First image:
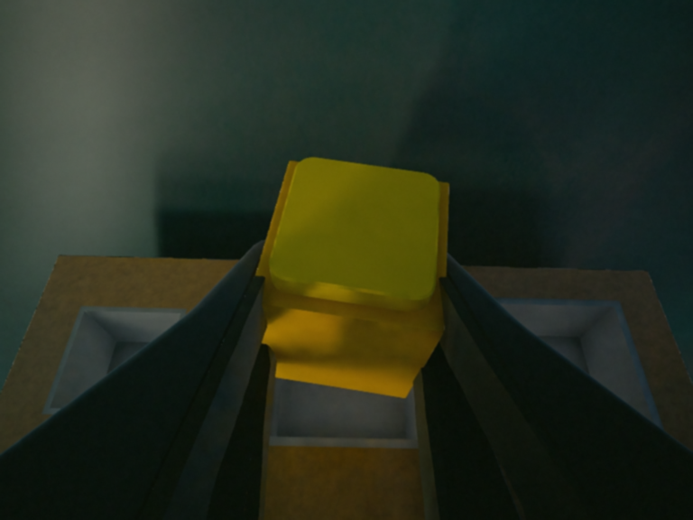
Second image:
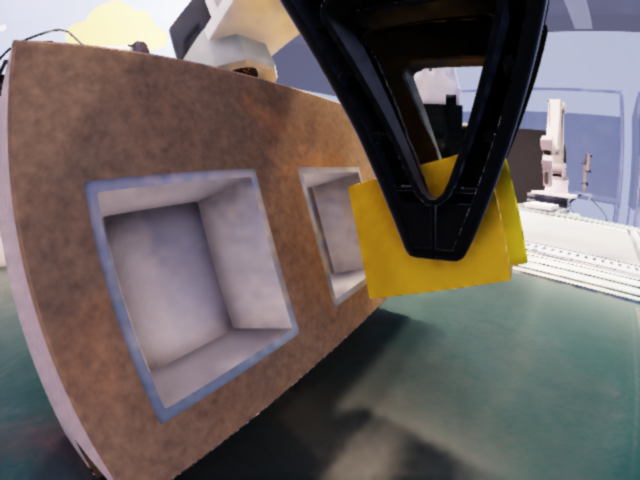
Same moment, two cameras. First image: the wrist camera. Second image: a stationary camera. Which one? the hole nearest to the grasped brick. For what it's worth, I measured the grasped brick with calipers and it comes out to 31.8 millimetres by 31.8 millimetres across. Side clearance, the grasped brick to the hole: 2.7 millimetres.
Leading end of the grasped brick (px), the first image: (347, 324)
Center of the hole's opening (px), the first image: (344, 363)
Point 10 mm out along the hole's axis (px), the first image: (345, 348)
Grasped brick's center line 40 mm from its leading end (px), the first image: (358, 231)
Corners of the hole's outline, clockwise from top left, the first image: (279, 298), (410, 301), (420, 439), (265, 436)
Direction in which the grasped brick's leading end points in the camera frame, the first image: [-0.05, 0.53, 0.85]
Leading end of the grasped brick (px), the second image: (381, 238)
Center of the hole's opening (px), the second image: (348, 226)
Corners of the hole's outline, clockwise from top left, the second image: (302, 174), (358, 172), (382, 266), (336, 299)
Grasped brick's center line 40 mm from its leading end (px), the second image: (508, 212)
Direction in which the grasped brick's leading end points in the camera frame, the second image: [-0.80, 0.18, 0.57]
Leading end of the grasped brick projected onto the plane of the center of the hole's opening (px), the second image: (352, 244)
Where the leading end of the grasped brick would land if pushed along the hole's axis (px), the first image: (346, 341)
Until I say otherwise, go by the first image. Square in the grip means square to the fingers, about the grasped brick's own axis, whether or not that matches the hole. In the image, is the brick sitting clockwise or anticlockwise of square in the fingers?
clockwise
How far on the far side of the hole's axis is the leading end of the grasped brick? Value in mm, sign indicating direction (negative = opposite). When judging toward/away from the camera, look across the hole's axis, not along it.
6.1
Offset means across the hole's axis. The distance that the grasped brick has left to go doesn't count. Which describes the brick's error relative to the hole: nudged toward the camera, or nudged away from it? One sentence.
It's nudged away from the camera.
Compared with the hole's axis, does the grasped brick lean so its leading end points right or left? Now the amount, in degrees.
Left, 1 deg
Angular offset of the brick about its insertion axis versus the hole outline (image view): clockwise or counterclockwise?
clockwise
